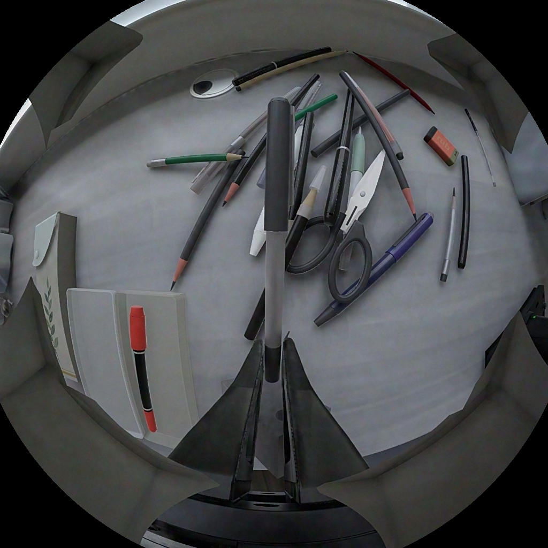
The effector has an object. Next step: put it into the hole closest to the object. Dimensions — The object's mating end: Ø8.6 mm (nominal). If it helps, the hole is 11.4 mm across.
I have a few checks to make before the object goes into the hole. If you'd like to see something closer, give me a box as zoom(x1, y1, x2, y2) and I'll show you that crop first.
zoom(180, 300, 310, 430)
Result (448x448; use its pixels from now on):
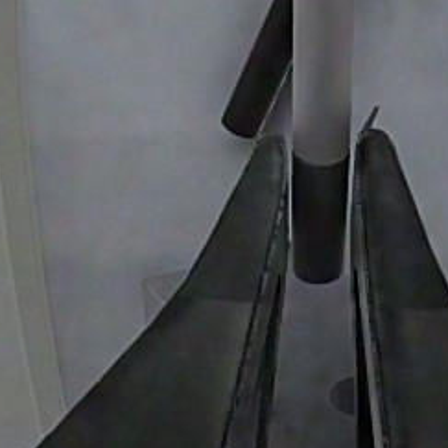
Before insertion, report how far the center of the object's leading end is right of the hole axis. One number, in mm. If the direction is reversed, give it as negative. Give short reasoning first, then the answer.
Leading end at [317, 267], hole at [364, 395]
Gap along the axis ≈ 20.7 mm
Pushed straight in, it lands at [317, 367]
Its miss has a component of 47.2 px left
Scale that way ≈ 6.04 px/mm
Offset = 47.2 / 6.04 = 7.8 mm
Answer: -7.8
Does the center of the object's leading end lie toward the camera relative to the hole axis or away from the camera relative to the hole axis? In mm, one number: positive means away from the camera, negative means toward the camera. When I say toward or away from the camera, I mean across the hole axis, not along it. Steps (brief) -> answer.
Leading end at [317, 267], hole at [364, 395]
Gap along the axis ≈ 20.7 mm
Pushed straight in, it lands at [317, 367]
Its miss has a component of 27.5 px away from the camera
Scale that way ≈ 3.45 px/mm
Offset = 27.5 / 3.45 = 8.0 mm
Answer: 8.0
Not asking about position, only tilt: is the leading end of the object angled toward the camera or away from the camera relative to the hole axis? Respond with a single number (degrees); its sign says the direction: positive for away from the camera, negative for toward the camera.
14
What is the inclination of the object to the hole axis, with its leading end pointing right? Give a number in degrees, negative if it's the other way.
-2
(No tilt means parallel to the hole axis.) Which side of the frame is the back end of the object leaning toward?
Right
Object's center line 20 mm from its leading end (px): [320, 169]
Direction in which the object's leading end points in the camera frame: [-0.02, 0.97, 0.25]
